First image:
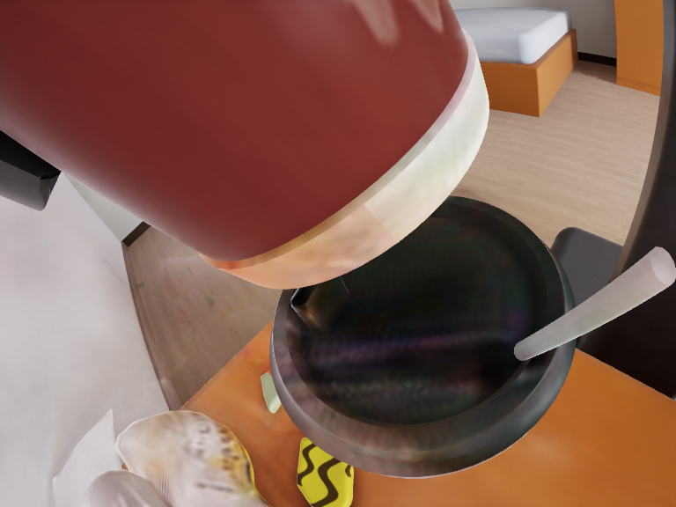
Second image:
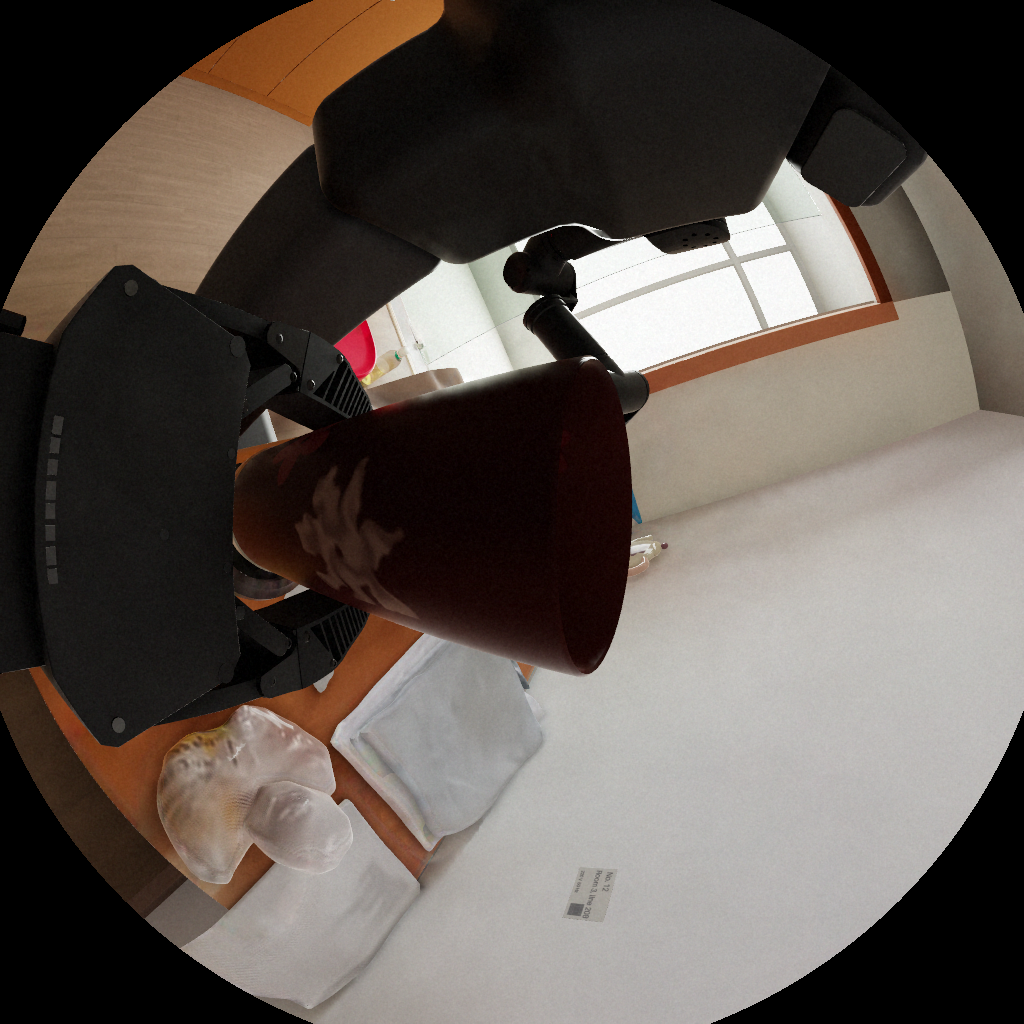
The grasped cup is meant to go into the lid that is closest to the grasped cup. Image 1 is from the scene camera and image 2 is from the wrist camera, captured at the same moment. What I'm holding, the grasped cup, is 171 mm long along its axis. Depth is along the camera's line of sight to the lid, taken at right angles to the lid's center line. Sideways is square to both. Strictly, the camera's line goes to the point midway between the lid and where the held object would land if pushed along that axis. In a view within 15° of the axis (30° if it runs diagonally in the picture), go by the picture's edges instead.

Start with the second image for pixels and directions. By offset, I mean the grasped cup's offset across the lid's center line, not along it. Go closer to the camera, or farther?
Farther.
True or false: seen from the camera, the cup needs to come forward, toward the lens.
False
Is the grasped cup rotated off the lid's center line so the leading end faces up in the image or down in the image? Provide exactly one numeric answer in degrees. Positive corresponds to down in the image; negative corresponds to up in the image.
-15
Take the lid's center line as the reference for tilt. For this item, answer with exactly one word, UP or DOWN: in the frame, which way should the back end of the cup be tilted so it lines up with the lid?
UP
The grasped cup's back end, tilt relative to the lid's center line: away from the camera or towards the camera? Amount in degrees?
Towards, 8 deg
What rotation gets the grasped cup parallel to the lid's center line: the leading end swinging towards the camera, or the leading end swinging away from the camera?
Towards
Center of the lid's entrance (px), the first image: (409, 290)
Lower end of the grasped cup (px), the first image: (337, 148)
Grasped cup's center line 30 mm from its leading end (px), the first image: (235, 40)
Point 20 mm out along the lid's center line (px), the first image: (392, 236)
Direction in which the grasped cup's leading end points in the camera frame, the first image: [0.58, 0.49, 0.65]
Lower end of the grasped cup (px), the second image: (276, 509)
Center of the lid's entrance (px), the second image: (264, 525)
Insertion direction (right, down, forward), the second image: [-0.86, 0.28, 0.43]
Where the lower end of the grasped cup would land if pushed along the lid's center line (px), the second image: (249, 527)
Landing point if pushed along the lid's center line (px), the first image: (385, 268)
